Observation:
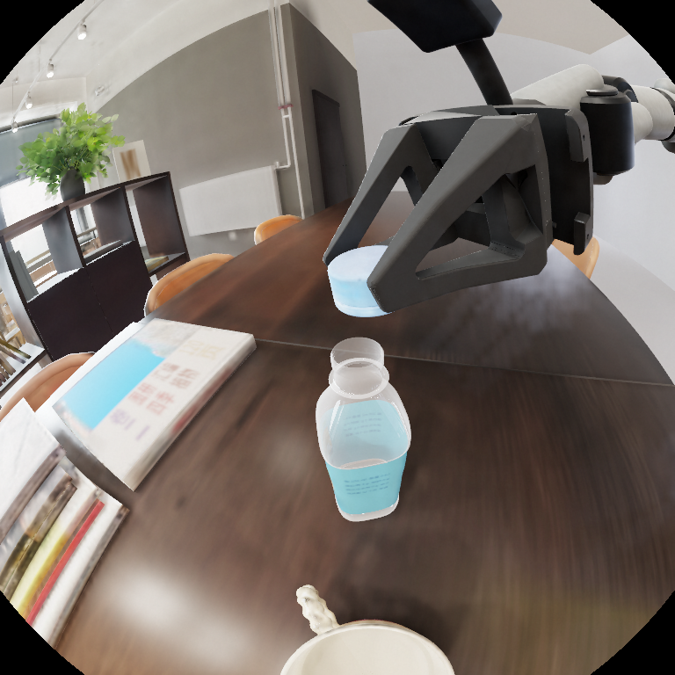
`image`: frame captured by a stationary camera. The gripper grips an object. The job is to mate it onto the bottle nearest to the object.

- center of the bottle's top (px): (357,352)
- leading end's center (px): (373,295)
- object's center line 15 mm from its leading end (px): (367,260)
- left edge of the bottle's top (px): (330,353)
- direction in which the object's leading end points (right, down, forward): [0.20, 0.78, 0.59]
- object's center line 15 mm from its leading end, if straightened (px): (371,259)
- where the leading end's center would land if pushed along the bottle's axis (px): (375,368)

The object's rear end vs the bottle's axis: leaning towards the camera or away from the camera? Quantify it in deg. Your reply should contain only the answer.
towards, 3 degrees

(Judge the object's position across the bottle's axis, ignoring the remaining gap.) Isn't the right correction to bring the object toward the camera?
No

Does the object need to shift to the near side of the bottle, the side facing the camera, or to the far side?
far

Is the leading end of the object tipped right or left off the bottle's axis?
right

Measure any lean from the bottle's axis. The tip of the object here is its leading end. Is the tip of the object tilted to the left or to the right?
The tip is tilted to the right.
